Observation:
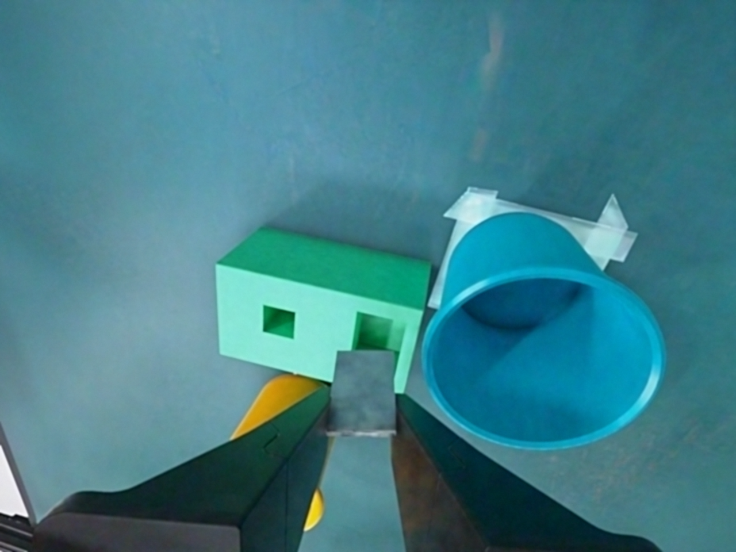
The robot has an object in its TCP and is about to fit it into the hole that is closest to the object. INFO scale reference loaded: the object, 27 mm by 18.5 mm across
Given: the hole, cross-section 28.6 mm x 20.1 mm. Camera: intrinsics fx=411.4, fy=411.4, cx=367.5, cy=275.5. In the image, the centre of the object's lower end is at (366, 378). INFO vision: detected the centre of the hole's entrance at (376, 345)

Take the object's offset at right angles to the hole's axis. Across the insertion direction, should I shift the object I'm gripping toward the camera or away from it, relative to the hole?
I should shift it away from the camera.
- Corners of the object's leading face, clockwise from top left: (336, 349), (393, 350), (392, 405), (341, 404)
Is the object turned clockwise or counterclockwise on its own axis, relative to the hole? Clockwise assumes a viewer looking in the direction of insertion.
Counterclockwise
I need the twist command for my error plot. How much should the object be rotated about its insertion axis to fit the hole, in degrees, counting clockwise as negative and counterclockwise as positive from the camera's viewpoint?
-8°
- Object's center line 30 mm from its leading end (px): (361, 460)
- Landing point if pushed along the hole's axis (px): (379, 335)
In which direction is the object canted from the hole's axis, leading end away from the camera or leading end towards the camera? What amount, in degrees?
Towards, 4°
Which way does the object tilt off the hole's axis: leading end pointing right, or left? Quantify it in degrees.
Left, 11°
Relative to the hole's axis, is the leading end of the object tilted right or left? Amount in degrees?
Left, 11°
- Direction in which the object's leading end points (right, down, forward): [0.04, -0.56, 0.83]
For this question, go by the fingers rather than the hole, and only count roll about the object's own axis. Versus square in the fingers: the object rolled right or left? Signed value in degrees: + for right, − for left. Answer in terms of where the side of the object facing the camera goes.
-5
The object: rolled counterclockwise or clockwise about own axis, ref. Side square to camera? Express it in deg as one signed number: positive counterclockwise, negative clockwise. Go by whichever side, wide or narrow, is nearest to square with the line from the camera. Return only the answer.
3
